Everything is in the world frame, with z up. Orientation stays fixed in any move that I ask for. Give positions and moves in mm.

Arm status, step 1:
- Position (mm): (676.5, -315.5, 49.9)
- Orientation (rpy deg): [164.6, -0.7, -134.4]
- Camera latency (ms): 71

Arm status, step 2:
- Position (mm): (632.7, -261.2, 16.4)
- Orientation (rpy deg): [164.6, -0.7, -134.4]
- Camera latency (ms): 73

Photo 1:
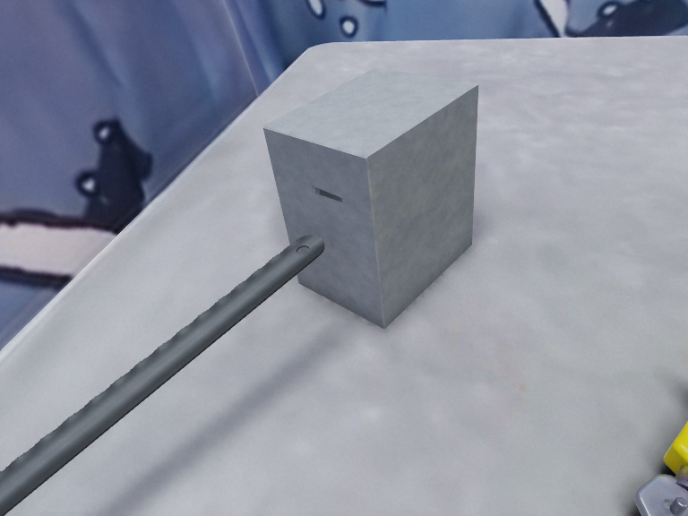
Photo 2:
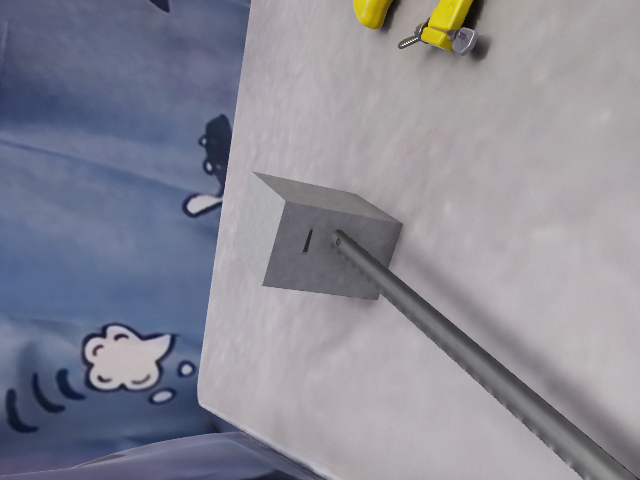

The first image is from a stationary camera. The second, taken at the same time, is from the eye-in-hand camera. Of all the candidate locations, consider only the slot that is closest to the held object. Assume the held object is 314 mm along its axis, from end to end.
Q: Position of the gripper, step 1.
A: (676.5, -315.5, 49.9)
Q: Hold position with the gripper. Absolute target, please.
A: (632.7, -261.2, 16.4)
